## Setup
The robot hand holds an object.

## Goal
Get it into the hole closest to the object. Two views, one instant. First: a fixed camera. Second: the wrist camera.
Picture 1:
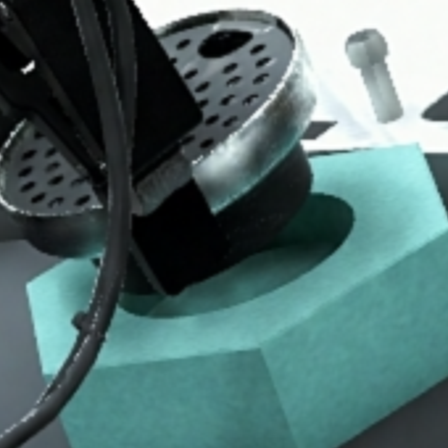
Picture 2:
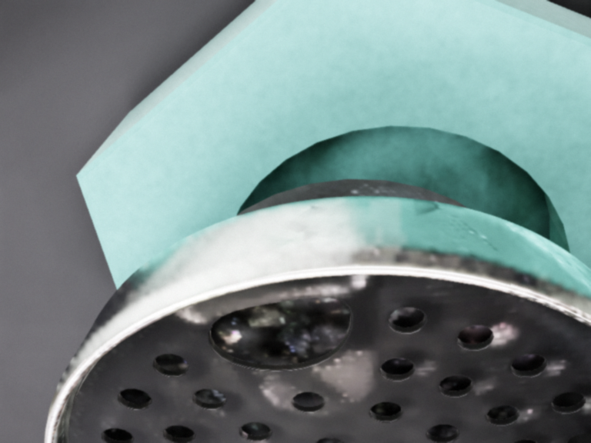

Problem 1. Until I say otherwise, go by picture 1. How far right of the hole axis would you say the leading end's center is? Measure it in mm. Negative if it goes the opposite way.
-3.3
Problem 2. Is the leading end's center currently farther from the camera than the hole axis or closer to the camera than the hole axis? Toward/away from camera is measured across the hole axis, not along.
Farther
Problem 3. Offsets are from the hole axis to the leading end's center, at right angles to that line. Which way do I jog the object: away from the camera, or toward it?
toward
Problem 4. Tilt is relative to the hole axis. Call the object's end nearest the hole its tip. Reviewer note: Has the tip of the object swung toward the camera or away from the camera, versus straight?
The tip has swung 4° away from the camera.
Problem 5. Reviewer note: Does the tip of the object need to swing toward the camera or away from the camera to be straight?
The tip needs to swing 4° toward the camera.
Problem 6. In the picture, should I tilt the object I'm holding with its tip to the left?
Yes
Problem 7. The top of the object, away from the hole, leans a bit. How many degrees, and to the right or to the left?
8° to the left
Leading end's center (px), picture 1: [207, 222]
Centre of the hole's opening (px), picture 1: [233, 254]
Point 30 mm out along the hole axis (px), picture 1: [195, 153]
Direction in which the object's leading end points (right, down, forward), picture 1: [0.49, 0.77, 0.41]
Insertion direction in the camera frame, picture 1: [0.36, 0.86, 0.37]
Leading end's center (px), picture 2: [354, 314]
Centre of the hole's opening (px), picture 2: [392, 286]
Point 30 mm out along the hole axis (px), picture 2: [402, 392]
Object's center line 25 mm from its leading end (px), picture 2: [356, 428]
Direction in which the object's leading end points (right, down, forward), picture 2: [0.05, -0.61, 0.79]
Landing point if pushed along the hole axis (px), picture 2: [353, 289]
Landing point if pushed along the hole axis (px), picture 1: [217, 250]
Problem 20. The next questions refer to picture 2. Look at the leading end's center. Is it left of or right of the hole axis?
Left
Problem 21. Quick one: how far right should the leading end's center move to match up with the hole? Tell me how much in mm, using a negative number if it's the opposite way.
+7.5
